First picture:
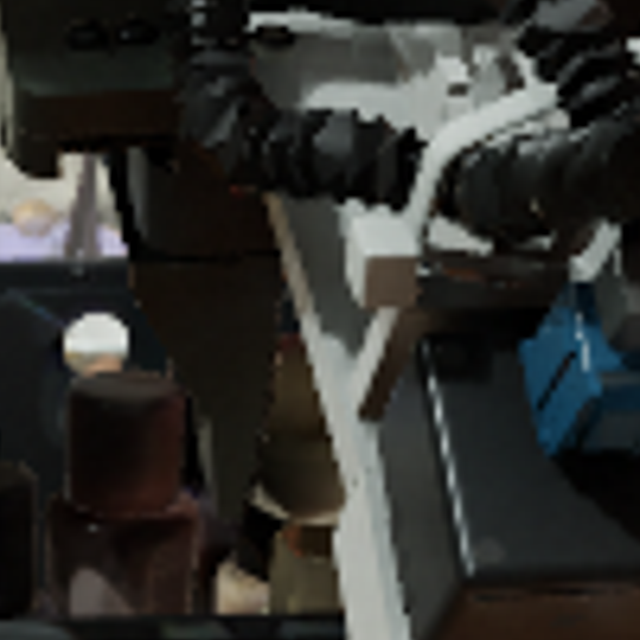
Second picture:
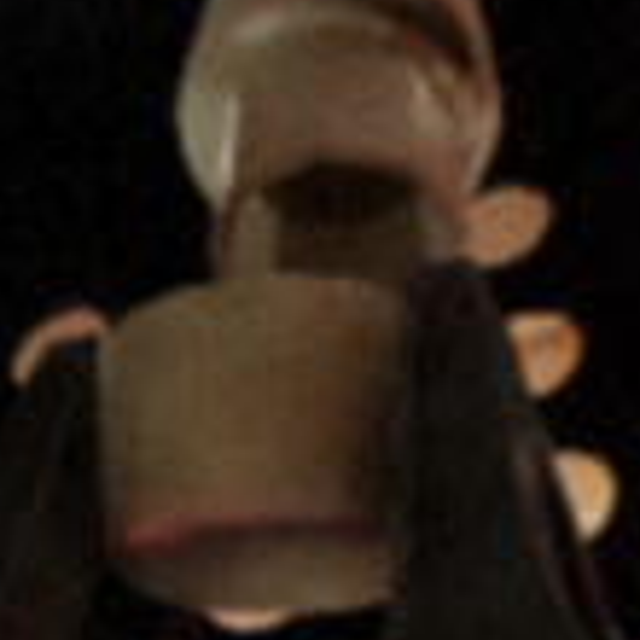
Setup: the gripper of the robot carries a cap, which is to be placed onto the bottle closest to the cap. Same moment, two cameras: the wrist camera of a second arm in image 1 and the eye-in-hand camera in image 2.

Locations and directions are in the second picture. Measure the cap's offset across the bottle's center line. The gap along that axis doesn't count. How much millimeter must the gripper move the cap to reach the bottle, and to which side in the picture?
6 mm to the right

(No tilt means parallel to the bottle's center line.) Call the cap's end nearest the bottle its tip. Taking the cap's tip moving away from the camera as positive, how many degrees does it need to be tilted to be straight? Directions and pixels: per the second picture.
24.2°

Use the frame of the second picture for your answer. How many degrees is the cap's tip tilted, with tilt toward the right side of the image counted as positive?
-4.2°
